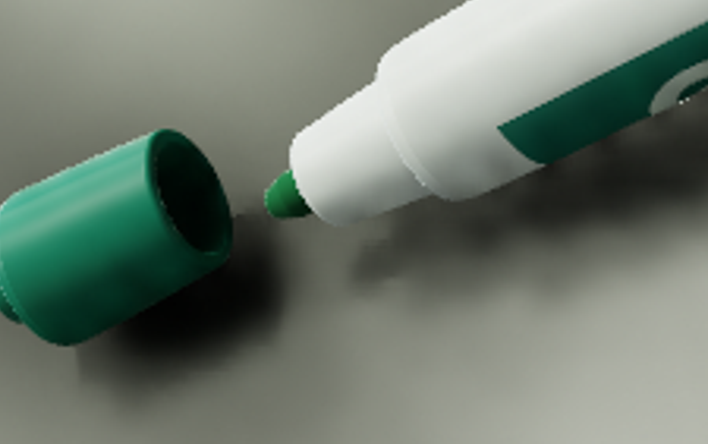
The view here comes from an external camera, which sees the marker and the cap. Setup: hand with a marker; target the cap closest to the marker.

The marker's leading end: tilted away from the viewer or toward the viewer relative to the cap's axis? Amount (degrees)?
away, 5°

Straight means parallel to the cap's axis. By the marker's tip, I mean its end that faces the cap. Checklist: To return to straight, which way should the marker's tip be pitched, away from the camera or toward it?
The tip should be pitched 5° toward the camera.

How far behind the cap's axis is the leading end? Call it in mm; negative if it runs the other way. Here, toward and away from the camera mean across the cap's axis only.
-3

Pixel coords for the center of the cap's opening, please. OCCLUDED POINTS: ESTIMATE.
(192, 196)

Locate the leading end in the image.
(272, 206)

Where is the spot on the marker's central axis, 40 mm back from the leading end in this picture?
(587, 42)

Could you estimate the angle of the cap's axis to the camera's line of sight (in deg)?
61°

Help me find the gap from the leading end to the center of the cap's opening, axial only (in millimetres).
10 mm

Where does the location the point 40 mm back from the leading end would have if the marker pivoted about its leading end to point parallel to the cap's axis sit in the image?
(608, 59)

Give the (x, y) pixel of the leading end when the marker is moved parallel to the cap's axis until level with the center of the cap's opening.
(196, 238)

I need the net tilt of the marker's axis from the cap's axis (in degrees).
6°
